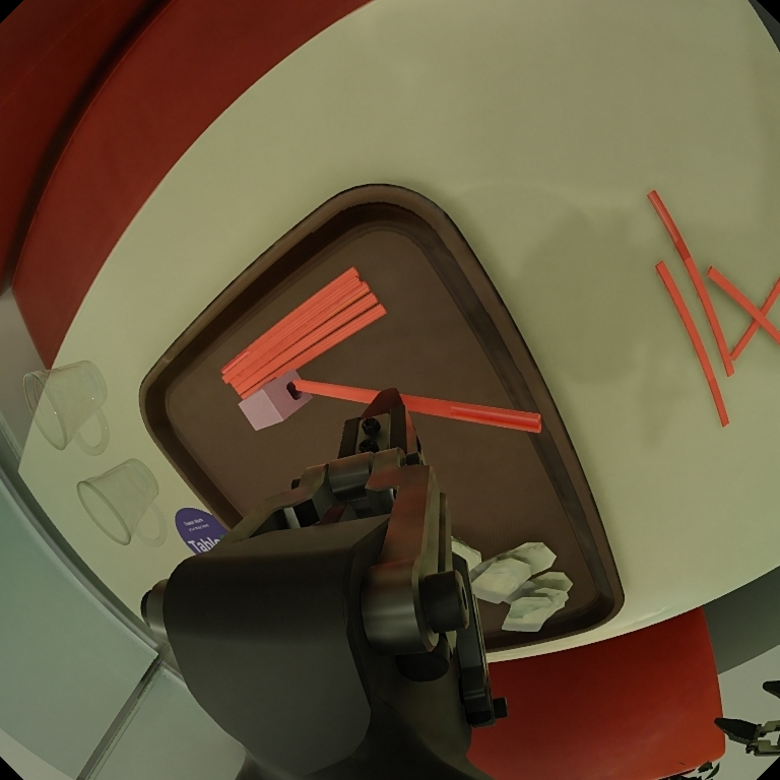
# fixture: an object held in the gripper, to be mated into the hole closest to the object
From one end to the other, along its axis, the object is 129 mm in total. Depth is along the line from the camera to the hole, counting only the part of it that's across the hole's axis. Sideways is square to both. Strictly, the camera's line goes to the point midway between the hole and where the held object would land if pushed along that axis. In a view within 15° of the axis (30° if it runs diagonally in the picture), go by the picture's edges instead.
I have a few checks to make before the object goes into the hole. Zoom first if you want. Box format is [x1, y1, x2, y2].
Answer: [250, 330, 360, 440]
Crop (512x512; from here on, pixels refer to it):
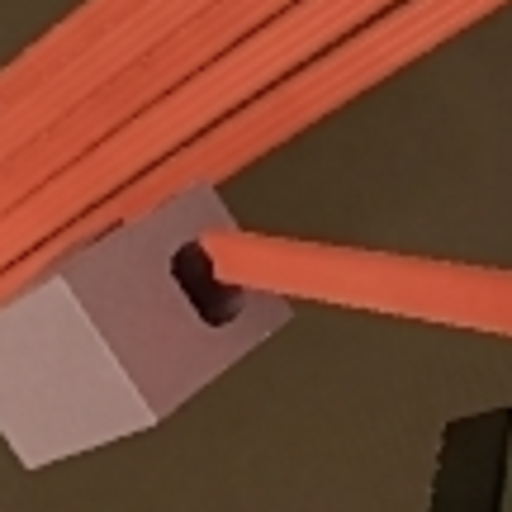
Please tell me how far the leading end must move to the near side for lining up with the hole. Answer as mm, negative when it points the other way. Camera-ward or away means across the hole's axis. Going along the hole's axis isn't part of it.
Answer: -0.5
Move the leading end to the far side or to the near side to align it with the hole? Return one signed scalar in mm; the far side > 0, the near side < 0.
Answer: +0.5
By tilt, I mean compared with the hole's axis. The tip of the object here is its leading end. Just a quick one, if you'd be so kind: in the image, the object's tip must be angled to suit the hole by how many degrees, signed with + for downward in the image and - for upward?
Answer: +19°
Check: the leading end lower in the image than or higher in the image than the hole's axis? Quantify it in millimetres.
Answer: 2.4 mm higher
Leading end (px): [217, 255]
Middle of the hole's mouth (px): [208, 282]
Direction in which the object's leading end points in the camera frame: [-0.74, -0.10, 0.66]
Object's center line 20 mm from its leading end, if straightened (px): [301, 211]
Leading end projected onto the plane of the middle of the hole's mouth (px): [196, 265]
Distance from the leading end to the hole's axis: 2.4 mm
